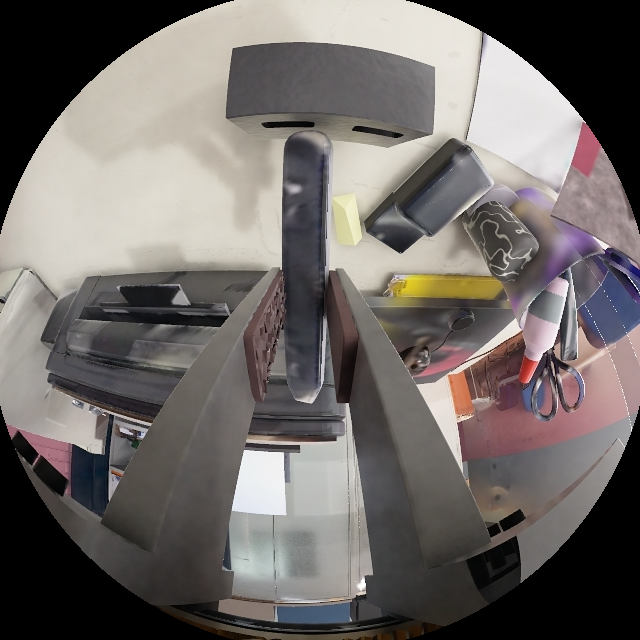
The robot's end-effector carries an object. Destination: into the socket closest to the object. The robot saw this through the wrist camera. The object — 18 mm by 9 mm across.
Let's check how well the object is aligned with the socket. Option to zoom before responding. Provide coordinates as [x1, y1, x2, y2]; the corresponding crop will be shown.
[180, 90, 420, 330]
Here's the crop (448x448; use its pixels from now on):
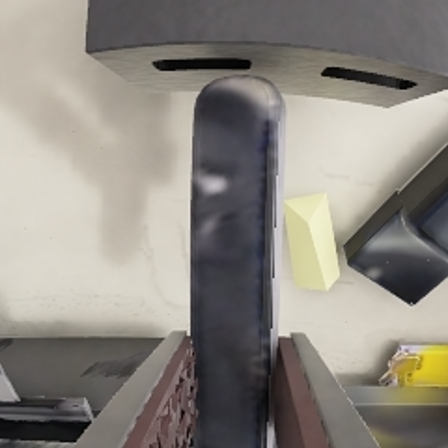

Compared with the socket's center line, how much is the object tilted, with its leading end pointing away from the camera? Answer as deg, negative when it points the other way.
10

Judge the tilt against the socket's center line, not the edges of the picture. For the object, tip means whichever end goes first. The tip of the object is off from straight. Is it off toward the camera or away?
away

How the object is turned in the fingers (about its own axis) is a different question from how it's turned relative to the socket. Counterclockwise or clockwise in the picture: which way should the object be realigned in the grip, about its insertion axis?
clockwise

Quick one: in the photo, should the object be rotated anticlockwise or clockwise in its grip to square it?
It should be rotated clockwise in its grip.

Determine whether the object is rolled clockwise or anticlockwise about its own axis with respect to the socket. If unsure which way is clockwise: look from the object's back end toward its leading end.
Anticlockwise

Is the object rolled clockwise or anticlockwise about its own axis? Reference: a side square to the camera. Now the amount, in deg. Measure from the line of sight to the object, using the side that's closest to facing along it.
17° anticlockwise

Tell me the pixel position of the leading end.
(241, 80)

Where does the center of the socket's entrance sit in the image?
(202, 64)

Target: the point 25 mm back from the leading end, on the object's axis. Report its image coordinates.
(237, 190)

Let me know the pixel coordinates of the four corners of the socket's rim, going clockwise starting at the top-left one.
(149, 60), (251, 59), (250, 70), (158, 71)

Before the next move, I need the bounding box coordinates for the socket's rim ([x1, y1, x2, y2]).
[149, 59, 251, 71]

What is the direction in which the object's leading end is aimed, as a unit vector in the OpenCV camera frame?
[0.03, -0.91, -0.42]

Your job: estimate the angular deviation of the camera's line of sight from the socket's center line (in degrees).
76

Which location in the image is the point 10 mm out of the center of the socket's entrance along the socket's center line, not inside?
(200, 108)

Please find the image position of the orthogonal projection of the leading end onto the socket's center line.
(201, 77)

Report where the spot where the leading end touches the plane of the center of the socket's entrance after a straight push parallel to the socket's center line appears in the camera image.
(242, 67)
